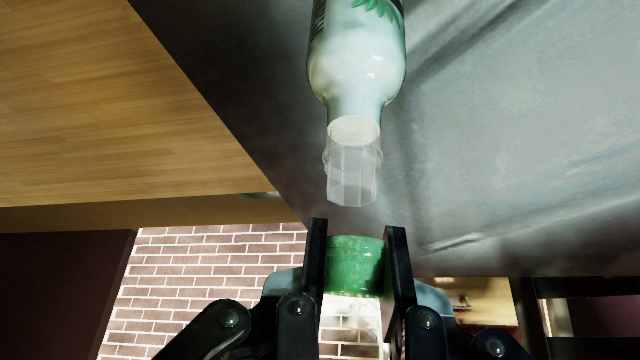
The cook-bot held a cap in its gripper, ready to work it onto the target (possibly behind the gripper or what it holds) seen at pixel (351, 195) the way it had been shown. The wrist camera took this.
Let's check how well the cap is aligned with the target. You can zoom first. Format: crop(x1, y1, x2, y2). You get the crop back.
crop(260, 160, 460, 360)
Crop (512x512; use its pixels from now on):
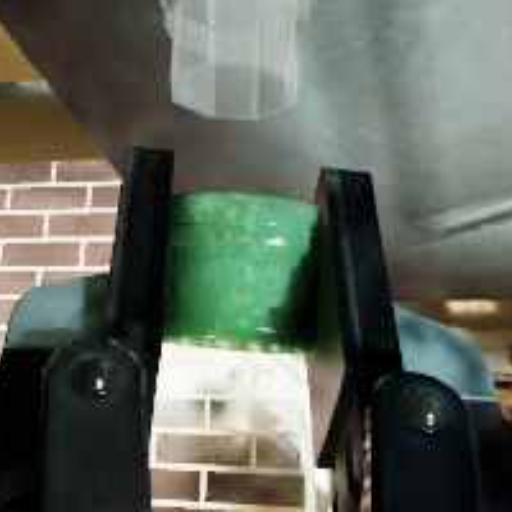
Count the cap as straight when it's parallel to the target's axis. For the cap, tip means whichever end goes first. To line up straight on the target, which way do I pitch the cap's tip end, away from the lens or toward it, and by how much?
Away from the lens, 10°
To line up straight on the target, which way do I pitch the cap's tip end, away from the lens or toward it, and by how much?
Away from the lens, 10°
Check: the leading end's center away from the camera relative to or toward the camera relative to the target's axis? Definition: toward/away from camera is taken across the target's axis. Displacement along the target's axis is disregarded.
Away
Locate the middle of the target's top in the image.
[233, 92]
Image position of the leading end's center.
[240, 209]
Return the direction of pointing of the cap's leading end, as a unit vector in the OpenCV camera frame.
[0.08, -0.94, 0.32]
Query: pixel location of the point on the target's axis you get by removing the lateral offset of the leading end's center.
[229, 203]
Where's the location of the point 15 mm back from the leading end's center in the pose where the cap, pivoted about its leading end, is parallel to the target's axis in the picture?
[237, 309]
